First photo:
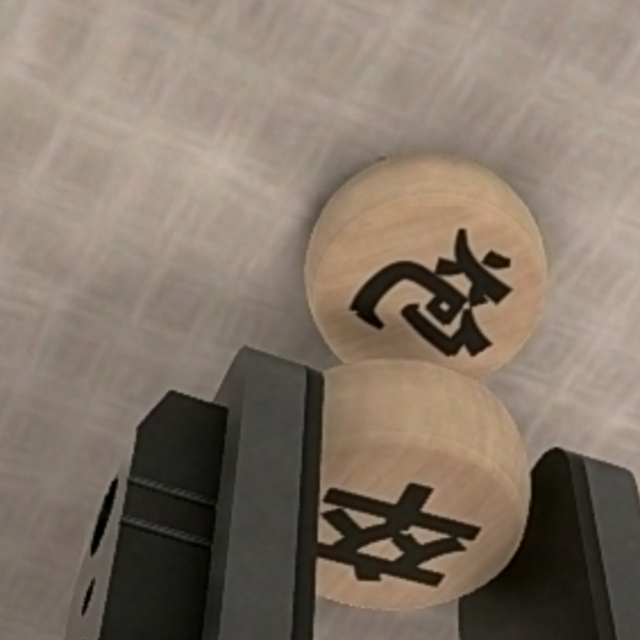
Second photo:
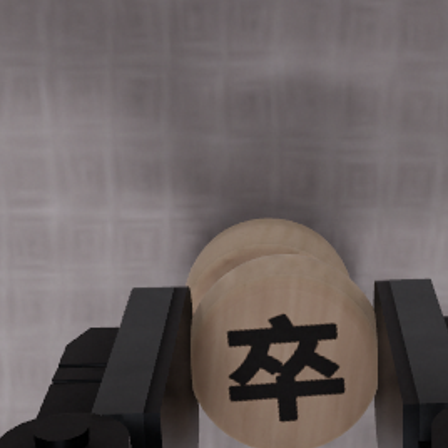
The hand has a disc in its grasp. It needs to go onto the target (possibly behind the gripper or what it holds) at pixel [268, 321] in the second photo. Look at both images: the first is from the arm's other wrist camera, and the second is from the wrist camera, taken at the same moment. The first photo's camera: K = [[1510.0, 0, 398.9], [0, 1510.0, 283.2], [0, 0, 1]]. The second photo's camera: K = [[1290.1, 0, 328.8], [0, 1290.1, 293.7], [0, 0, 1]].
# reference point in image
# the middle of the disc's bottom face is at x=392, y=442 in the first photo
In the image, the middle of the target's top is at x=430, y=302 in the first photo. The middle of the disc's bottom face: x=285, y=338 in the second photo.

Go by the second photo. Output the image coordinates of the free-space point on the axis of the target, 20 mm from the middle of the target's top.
x=264, y=398
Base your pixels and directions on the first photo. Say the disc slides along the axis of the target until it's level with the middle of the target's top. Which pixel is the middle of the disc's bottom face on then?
x=379, y=344
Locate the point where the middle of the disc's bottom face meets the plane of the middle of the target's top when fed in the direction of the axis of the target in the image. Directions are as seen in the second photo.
x=286, y=280
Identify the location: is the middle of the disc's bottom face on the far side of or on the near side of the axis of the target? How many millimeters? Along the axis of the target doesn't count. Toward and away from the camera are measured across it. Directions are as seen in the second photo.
Near side, 7 mm
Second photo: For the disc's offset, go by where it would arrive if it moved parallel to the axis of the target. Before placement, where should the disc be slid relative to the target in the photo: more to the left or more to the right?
It should be slid more to the left.
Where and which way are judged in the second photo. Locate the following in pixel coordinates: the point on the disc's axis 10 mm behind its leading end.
x=285, y=366
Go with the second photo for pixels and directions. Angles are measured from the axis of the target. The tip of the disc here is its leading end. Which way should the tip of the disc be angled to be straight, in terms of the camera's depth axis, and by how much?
Toward the camera, 10°
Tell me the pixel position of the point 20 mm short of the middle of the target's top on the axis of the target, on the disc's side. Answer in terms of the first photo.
x=454, y=424
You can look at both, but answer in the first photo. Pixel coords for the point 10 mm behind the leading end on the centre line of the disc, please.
x=391, y=526
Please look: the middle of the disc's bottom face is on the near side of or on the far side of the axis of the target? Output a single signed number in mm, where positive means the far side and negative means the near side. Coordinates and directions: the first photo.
+4
